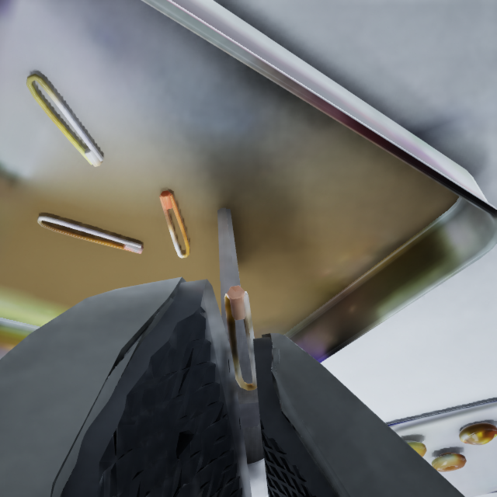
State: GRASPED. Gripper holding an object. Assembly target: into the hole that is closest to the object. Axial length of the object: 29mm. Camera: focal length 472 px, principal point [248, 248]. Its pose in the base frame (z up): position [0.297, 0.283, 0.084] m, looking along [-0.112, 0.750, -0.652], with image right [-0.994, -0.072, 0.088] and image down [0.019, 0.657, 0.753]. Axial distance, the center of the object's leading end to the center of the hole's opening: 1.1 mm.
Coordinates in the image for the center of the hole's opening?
[241, 415]
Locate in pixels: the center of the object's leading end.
[249, 388]
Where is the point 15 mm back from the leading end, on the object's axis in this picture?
[244, 346]
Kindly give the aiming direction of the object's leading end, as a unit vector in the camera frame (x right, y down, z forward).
[0.06, 0.65, 0.76]
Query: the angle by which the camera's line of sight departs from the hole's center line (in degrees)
21°
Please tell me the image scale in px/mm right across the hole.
5.9
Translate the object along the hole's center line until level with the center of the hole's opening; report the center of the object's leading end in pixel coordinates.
[250, 391]
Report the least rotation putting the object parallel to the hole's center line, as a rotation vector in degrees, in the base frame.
[0, 0, -1]
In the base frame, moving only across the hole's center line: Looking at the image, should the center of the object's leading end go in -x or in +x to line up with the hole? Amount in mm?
+x, 1.9 mm
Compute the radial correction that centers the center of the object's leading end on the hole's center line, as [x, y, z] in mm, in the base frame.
[1.9, 0.2, 4.2]
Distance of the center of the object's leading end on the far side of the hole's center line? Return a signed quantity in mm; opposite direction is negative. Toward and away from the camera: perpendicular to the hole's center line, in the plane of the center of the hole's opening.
4.1
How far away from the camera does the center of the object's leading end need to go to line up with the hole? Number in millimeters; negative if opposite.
-4.1
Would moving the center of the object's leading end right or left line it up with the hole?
Left
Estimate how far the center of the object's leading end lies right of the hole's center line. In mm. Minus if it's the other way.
2.1
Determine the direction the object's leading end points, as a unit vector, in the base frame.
[-0.13, 0.99, 0.00]
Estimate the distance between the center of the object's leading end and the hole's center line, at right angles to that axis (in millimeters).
4.6 mm
